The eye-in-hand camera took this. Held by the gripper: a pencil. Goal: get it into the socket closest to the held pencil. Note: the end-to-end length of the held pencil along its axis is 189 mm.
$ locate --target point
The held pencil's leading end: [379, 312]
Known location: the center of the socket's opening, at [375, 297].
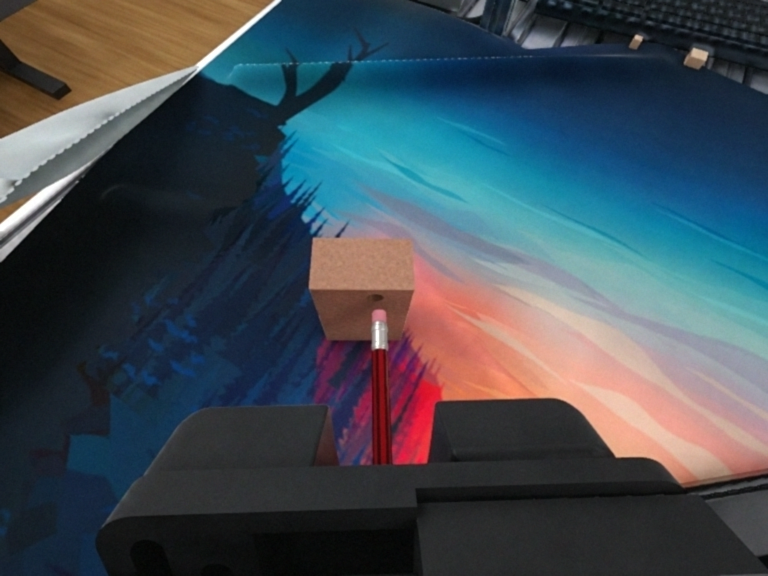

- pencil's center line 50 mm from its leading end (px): [381, 409]
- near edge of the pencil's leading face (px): [379, 308]
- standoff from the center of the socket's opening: 8 mm
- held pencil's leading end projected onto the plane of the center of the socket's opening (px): [379, 298]
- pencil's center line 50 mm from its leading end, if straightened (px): [379, 411]

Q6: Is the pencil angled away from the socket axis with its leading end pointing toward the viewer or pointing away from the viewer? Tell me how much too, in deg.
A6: away, 7°

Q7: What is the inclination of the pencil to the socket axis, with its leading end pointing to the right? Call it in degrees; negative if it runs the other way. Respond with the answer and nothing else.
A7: -1

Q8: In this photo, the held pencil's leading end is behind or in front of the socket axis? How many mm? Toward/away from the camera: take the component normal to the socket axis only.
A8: behind, 1 mm

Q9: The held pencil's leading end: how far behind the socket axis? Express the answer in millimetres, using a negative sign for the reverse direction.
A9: 1
